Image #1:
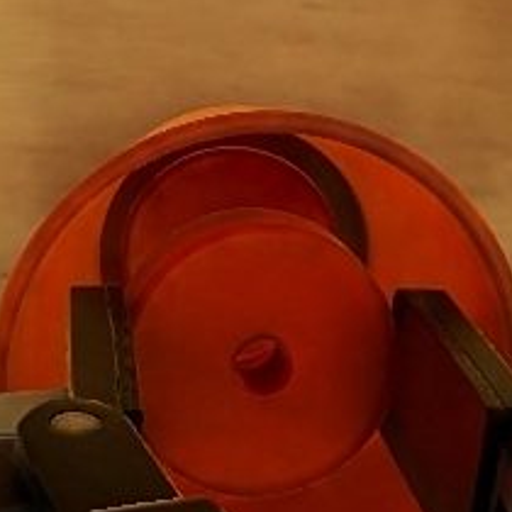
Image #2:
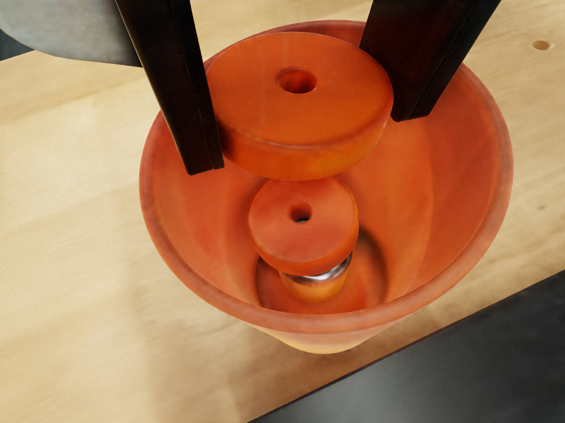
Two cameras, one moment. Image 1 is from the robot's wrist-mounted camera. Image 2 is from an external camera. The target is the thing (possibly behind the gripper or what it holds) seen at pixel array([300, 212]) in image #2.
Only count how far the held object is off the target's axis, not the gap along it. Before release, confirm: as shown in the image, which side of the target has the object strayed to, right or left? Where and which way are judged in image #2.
Right

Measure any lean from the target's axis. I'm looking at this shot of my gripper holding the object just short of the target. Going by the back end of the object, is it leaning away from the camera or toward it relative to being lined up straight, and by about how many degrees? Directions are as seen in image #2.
Away from the camera, 6°

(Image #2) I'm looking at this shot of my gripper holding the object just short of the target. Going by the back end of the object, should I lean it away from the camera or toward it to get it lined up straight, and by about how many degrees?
Toward the camera, 6°

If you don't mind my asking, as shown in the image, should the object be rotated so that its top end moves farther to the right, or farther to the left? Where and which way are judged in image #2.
Its top end should move 6° farther to the left.

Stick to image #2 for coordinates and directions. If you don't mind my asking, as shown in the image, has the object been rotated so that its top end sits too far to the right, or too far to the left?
Its top end sits 6° too far to the right.
